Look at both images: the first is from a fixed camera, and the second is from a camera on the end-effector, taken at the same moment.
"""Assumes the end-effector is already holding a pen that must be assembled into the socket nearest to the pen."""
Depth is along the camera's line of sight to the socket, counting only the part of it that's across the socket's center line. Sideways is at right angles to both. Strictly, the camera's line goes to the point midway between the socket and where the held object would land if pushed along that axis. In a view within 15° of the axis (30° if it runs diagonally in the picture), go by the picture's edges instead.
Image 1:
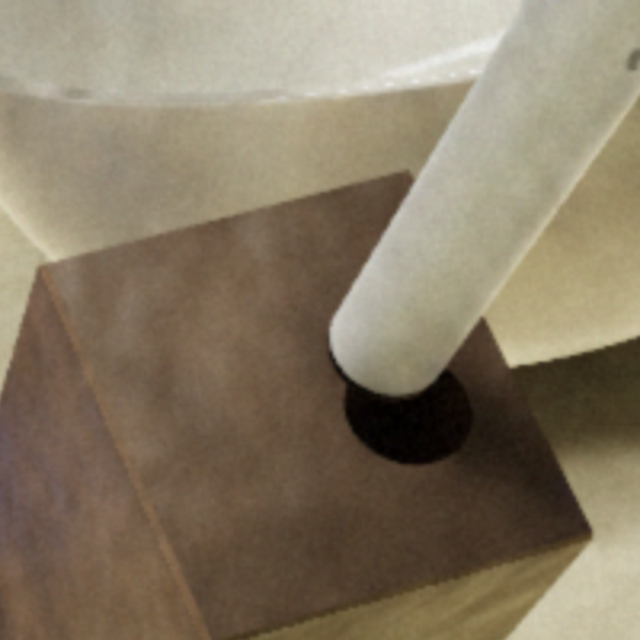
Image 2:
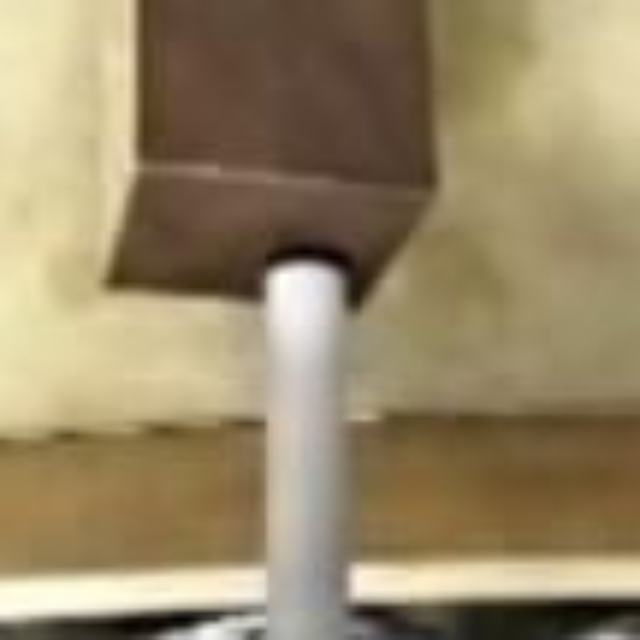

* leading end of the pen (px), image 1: (380, 354)
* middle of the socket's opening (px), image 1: (408, 408)
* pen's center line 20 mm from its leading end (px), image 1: (500, 171)
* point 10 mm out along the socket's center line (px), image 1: (460, 323)
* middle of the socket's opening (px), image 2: (309, 262)
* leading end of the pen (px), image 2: (304, 266)
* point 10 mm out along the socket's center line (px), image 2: (310, 351)
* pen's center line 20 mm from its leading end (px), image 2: (307, 455)
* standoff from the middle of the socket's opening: 2.1 mm
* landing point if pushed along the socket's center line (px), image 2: (304, 248)
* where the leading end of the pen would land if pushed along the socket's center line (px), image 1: (371, 371)

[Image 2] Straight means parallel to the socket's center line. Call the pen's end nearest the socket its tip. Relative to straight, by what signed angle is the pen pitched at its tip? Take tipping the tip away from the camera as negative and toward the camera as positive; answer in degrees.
+2°

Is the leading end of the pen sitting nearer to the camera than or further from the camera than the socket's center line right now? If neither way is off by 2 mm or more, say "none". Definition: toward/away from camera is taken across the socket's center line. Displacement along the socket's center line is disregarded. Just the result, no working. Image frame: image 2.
nearer

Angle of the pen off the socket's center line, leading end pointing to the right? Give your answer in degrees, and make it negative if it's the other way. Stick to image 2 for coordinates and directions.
0

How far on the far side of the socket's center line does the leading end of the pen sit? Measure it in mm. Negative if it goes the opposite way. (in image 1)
1.3

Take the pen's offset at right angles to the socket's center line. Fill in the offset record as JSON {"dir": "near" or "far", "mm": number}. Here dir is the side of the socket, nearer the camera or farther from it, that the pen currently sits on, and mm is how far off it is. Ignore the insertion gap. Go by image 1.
{"dir": "far", "mm": 1.3}
